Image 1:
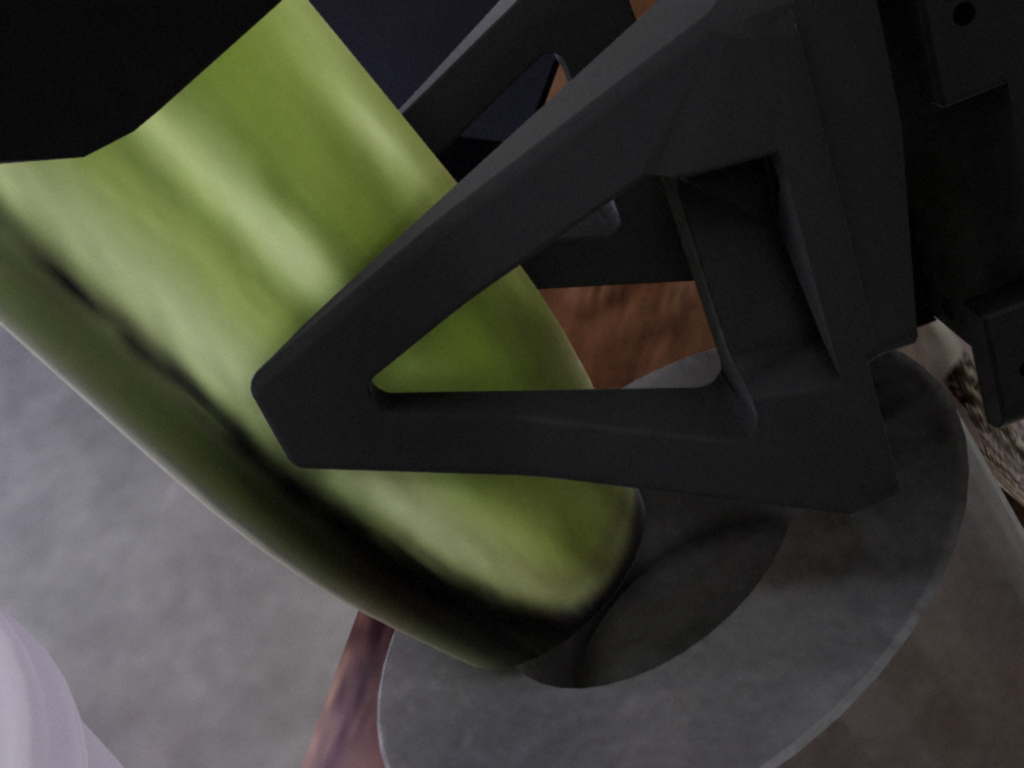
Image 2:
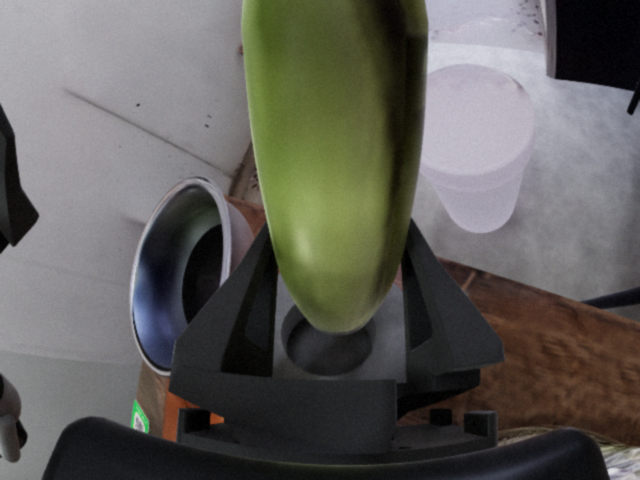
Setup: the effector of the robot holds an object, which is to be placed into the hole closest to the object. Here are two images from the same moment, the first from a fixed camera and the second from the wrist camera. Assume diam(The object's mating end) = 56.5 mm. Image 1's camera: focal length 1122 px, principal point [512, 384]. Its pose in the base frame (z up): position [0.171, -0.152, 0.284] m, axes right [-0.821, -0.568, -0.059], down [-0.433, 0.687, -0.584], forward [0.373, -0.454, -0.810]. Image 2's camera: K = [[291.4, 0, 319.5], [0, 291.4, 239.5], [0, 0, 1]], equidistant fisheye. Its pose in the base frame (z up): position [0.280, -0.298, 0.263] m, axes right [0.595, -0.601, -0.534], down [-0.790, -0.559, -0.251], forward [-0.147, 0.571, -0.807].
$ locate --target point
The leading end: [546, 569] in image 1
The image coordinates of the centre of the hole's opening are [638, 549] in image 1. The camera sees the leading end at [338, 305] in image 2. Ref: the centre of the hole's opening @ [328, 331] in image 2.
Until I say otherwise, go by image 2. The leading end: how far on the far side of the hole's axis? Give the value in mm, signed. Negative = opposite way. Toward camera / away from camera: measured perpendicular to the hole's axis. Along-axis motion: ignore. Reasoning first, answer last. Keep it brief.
Image 2: leading end at [338, 305], hole at [328, 331]
Image 1: leading end at [546, 569], hole at [638, 549]
Let g be the gap along the axis, d the offset away from image 2's camera, and s the offset to the right in image 2
s ≈ 6.4 mm
In image 2 it looks 15.8 mm out along the axis: 0.44 g + 0.9 d - 0.04 s = 15.8
In image 1 it looks 7.1 mm out along the axis: 0.83 g + 0.08 d + 0.55 s = 7.1
Solving: g = 2.7 mm, d = 16.5 mm
Final answer: 16.5

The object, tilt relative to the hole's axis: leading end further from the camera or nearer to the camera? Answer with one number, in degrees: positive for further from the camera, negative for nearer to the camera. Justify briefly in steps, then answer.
Leading end at [338, 305]
50 mm back along its center line: [338, 250]
If it were straight, that would be at [339, 254]
The difference has a component of 4.5 px further from the camera
At about 1.49 px/mm, that's 4.5 / 1.49 = 3.0 mm
Its tail end leans asin(3.0 / 50) = 3° that way, so its leading end points nearer to the camera
Final answer: -3

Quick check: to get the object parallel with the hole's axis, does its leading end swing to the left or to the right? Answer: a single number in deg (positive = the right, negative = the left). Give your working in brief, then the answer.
Leading end at [338, 305]
50 mm back along its center line: [338, 250]
If it were straight, that would be at [339, 254]
The difference has a component of 0.3 px to the left
At about 1.98 px/mm, that's 0.3 / 1.98 = 0.2 mm
Its tail end leans asin(0.2 / 50) = 0° that way
Final answer: 0

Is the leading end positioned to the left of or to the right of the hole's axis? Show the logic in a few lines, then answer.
Leading end at [338, 305], hole at [328, 331]
Gap along the axis ≈ 2.7 mm
Pushed straight in, it lands at [338, 307]
Its miss has a component of 10.2 px to the right
Scale that way ≈ 1.59 px/mm
Offset = 10.2 / 1.59 = 6.4 mm
Final answer: right

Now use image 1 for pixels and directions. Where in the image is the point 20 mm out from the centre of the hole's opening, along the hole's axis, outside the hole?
[576, 469]

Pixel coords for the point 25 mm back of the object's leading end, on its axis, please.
[460, 479]

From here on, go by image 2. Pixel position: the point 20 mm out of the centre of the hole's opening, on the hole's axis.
[327, 315]

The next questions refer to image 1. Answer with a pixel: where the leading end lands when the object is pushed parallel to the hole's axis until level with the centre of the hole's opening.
[554, 579]

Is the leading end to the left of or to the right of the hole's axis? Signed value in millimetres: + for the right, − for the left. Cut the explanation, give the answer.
-15.0
